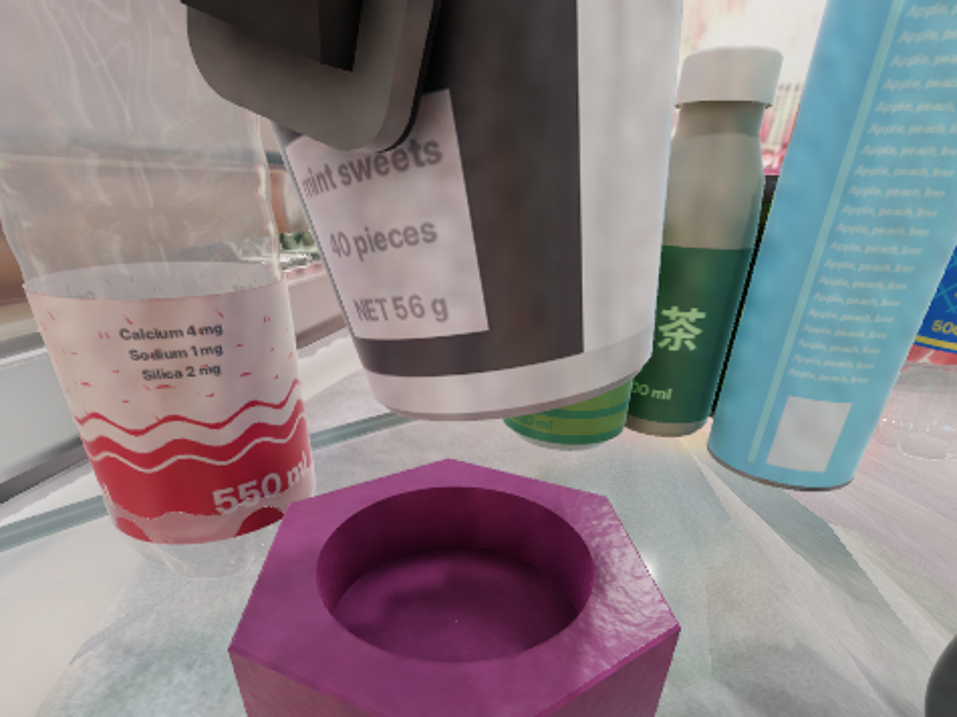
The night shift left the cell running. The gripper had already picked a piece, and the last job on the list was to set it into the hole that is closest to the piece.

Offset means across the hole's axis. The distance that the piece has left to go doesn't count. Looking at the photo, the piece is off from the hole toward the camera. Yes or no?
No

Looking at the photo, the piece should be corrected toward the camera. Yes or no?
Yes
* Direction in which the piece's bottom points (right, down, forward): [0.16, 0.88, 0.44]
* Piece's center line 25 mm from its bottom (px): (489, 230)
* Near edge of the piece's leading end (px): (513, 418)
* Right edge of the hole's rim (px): (592, 559)
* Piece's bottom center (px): (509, 373)
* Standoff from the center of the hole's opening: 41.7 mm
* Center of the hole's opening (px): (457, 555)
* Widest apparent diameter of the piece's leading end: 273 px
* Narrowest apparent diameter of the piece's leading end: 73 px
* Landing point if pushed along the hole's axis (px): (499, 549)

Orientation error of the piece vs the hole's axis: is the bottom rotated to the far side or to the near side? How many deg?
3° to the near side

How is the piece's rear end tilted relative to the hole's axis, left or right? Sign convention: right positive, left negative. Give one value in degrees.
-11

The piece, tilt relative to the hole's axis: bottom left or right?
Right
